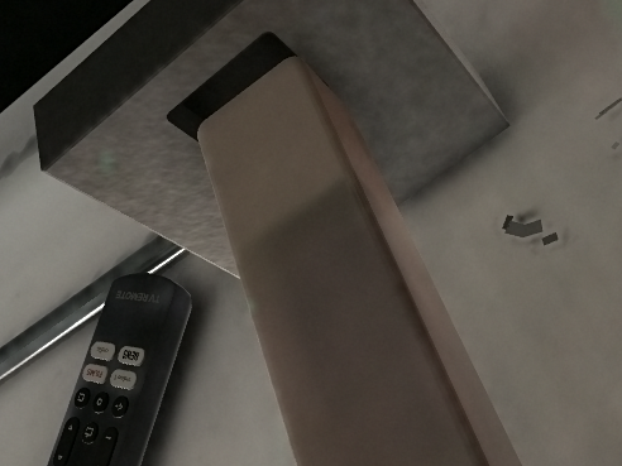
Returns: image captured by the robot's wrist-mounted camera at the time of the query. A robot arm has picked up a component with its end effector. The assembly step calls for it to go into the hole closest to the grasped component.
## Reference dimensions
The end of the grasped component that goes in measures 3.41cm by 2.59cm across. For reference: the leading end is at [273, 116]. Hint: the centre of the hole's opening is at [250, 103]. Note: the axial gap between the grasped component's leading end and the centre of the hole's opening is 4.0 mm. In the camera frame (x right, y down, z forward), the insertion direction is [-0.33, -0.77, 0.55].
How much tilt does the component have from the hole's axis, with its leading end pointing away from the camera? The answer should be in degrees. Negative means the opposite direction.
1.5
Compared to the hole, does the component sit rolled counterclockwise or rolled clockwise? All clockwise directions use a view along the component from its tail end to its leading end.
clockwise
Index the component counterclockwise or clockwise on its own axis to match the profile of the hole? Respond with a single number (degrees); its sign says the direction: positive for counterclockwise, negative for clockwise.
2.8
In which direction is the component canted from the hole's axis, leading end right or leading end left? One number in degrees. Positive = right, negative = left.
0.1
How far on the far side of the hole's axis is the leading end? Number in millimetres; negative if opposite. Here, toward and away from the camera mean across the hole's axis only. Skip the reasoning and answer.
3.0
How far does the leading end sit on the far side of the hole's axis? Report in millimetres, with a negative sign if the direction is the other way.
3.0
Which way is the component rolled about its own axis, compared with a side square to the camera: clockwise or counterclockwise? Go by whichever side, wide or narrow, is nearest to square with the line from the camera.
counterclockwise
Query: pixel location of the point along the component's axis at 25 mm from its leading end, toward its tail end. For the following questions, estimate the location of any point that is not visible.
[297, 180]
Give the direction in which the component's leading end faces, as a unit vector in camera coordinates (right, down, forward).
[-0.32, -0.76, 0.57]
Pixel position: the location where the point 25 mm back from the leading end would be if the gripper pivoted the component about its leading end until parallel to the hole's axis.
[297, 181]
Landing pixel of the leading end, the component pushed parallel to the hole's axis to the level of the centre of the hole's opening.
[269, 106]
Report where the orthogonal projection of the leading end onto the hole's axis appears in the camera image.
[254, 113]
